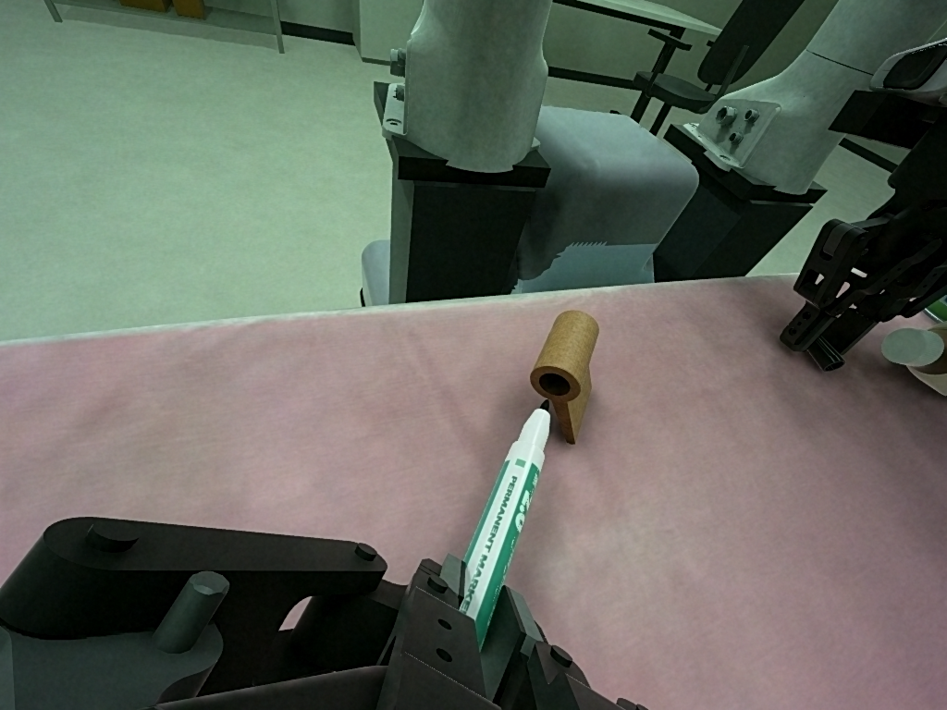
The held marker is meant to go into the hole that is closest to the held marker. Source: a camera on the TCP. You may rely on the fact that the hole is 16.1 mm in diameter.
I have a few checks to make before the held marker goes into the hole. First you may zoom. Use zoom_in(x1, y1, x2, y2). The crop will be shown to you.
zoom_in(470, 360, 590, 480)
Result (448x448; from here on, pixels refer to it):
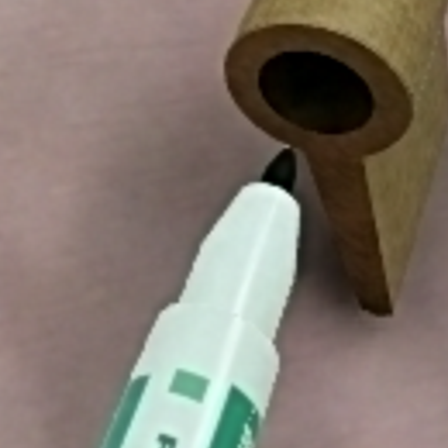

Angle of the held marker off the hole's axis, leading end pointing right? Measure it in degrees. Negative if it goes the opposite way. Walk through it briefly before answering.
Leading end at (288, 153)
30 mm back along its center line: (220, 334)
If it were straight, that would be at (217, 335)
The difference has a component of 2.3 px right
At about 8.54 px/mm, that's 2.3 / 8.54 = 0.3 mm
Its back end leans asin(0.3 / 30) = 1° that way, so its leading end points left
=> -1

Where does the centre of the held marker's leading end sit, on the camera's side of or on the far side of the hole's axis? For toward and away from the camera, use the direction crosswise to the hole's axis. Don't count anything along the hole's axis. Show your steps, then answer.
Leading end at (288, 153), hole at (315, 93)
Gap along the axis ≈ 9.0 mm
Pushed straight in, it lands at (307, 105)
Its miss has a component of 14.2 px away from the camera
Scale that way ≈ 4.71 px/mm
Offset = 14.2 / 4.71 = 3.0 mm
=> Far side
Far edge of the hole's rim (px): (301, 128)
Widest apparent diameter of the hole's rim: 121 px
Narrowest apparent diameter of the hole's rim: 77 px
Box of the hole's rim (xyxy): [258, 50, 374, 134]
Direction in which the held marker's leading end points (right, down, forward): [0.41, -0.65, 0.65]
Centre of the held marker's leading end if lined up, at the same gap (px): (296, 141)
